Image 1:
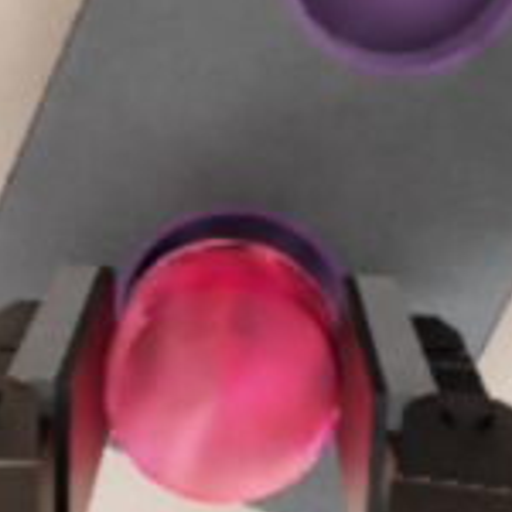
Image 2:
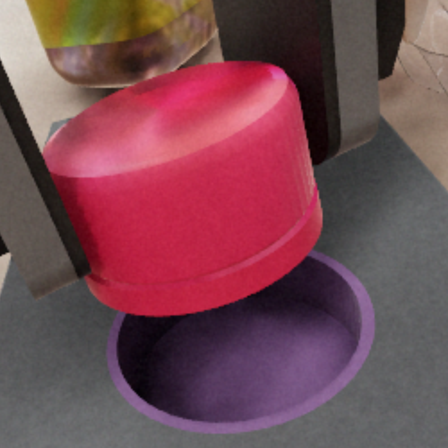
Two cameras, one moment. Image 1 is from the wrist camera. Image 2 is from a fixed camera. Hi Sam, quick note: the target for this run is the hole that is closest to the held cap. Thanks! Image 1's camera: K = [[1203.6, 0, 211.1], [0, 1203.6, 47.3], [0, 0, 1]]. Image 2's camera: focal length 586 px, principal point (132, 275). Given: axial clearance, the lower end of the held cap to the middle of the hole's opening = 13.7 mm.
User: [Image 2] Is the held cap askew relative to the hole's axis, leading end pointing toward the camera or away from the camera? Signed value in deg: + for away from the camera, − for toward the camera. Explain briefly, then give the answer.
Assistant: Leading end at (198, 236)
10 mm back along its center line: (176, 165)
If it were straight, that would be at (179, 166)
The difference has a component of 2.1 px away from the camera
At about 3.89 px/mm, that's 2.1 / 3.89 = 0.5 mm
Its back end leans asin(0.5 / 10) = 3° that way, so its leading end points toward the camera
Final answer: -3
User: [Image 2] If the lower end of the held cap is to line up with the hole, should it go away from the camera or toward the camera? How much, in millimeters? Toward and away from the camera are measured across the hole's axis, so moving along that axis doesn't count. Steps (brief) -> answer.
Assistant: Image 2: leading end at (198, 236), hole at (232, 322)
Image 1: leading end at (225, 347), hole at (232, 322)
Let g be the gap along the axis, d the offset away from image 2's camera, and s the offset to the right in image 2
s ≈ -1.4 mm
In image 2 it looks 11.3 mm out along the axis: 0.74 g + 0.67 d + 0.01 s = 11.3
In image 1 it looks 3.3 mm out along the axis: 0.38 g - 0.87 d + 0.31 s = 3.3
Solving: g = 13.7 mm, d = 1.7 mm
Final answer: toward, 1.7 mm
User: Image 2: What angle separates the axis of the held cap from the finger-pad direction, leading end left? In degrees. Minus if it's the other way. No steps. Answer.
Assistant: -1
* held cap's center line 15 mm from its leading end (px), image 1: (222, 390)
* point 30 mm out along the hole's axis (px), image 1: (229, 418)
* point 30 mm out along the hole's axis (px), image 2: (180, 117)
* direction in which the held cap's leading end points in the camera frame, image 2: [0.31, 0.79, 0.53]
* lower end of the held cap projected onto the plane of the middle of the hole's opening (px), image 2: (219, 316)
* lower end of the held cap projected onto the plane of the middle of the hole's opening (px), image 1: (227, 309)
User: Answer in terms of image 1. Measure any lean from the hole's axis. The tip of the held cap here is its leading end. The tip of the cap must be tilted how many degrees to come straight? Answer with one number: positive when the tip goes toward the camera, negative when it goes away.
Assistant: +3°
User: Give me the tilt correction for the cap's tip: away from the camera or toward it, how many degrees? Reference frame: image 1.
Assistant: Toward the camera, 3°
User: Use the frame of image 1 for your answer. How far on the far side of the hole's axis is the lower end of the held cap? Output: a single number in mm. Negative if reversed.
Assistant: -2.0
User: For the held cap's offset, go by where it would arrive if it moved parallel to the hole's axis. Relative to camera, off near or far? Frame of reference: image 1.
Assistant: Near
